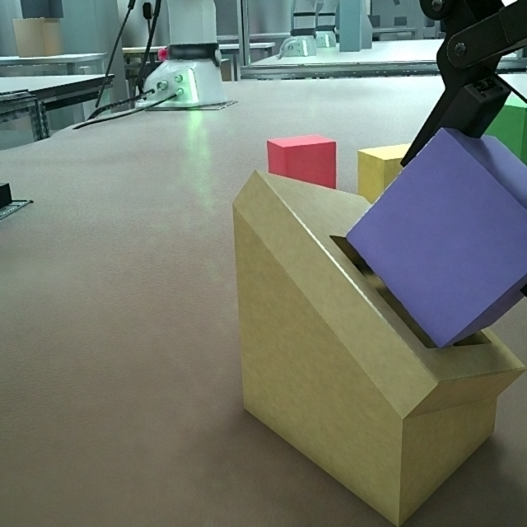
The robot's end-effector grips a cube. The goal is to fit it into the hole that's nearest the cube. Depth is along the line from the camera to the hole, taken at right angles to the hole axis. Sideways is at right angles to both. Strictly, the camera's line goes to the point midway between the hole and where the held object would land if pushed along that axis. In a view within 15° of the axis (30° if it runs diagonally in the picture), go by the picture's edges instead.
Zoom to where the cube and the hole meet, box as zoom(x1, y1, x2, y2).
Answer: zoom(227, 130, 527, 430)
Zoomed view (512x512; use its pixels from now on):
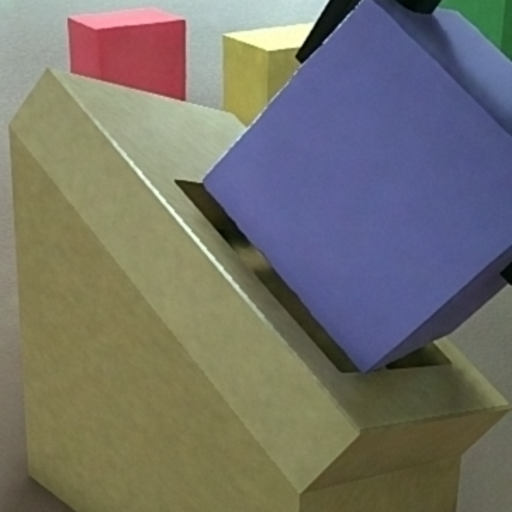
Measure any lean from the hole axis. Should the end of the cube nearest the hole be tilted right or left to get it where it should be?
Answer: right
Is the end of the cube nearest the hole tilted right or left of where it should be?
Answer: left
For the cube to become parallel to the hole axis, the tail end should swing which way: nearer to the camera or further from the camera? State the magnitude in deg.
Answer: Further, 5°
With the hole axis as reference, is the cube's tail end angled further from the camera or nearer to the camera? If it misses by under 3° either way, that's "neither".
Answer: Nearer
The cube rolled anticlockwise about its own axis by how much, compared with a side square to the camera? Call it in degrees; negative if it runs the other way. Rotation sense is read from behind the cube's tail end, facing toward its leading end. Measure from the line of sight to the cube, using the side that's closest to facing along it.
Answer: -12
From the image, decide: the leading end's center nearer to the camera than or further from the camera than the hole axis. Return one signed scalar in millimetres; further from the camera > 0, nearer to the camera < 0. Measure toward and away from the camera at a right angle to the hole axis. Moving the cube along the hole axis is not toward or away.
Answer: -0.3
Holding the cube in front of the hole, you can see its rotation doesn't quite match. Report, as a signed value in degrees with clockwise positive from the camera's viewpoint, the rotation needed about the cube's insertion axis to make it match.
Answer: +8 degrees
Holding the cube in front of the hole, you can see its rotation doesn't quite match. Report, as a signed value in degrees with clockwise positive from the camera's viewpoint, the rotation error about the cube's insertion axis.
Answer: -8 degrees
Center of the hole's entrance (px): (315, 273)
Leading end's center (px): (328, 260)
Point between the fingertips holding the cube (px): (421, 179)
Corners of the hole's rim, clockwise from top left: (170, 177), (297, 198), (454, 364), (340, 373)
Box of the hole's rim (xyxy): [170, 177, 454, 373]
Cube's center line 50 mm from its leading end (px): (476, 118)
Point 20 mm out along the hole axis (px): (368, 215)
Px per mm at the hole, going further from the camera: 1.3
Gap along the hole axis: 4.8 mm
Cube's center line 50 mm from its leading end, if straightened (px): (467, 106)
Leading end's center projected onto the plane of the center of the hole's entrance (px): (316, 274)
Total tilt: 6°
